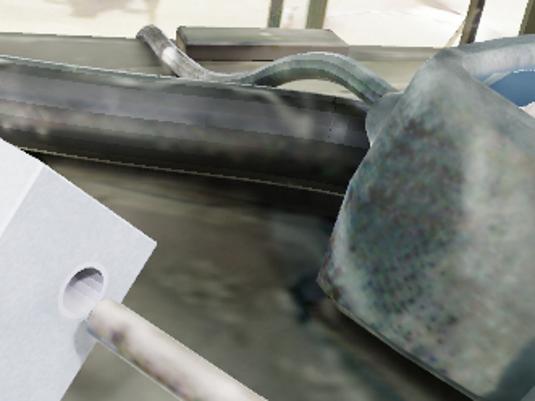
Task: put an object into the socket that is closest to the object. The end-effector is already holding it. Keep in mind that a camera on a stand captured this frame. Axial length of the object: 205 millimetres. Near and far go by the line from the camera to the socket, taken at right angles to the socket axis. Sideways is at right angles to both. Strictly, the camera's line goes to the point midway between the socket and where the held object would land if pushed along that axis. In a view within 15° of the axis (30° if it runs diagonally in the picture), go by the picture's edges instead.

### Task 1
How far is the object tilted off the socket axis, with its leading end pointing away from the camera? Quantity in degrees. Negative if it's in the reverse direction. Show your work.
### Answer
If it were straight, the object would be seen about 54° from end-on
It's seen about 55° from end-on
Its rear end leans 55 - 54 = 1° away from the camera, so its leading end points toward the camera
Answer: -1
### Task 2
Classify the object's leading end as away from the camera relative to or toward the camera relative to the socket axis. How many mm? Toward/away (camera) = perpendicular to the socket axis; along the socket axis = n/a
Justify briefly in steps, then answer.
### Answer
Leading end at (99, 315), socket at (83, 290)
Gap along the axis ≈ 8.5 mm
Pushed straight in, it lands at (66, 292)
Its miss has a component of 13.1 px toward the camera
Scale that way ≈ 3.55 px/mm
Offset = 13.1 / 3.55 = 3.7 mm
Answer: Toward, 3.7 mm
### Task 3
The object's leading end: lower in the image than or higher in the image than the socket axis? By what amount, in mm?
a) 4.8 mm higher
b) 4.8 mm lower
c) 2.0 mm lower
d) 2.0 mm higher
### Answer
c
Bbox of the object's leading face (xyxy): [83, 296, 115, 334]
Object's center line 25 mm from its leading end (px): (212, 392)
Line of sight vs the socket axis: 53°
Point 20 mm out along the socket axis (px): (165, 345)
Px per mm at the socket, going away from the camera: 3.5
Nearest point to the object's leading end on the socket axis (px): (116, 312)
